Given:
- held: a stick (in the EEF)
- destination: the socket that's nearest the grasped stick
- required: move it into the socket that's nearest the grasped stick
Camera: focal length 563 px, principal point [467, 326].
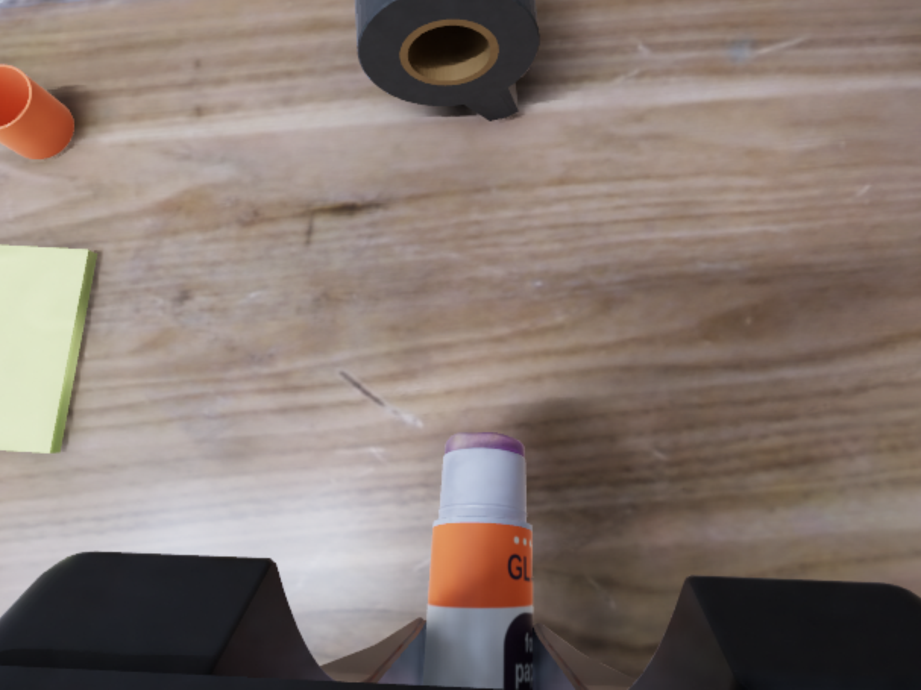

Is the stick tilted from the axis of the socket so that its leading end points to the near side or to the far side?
far side
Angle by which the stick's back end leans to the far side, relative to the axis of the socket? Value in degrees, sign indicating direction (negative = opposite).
-17.6
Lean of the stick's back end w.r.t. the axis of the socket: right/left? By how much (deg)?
6.6° left
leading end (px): [484, 440]
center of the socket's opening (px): [449, 55]
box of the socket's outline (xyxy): [407, 25, 490, 80]
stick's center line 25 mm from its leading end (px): [481, 528]
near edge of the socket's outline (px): [446, 25]
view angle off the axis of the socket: 53.5°
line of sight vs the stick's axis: 73.3°
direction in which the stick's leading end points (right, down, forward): [0.04, -0.88, 0.47]
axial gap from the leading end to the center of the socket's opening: 129 mm
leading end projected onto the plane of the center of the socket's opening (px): [450, 55]
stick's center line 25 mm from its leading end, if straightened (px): [492, 527]
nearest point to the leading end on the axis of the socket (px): [483, 440]
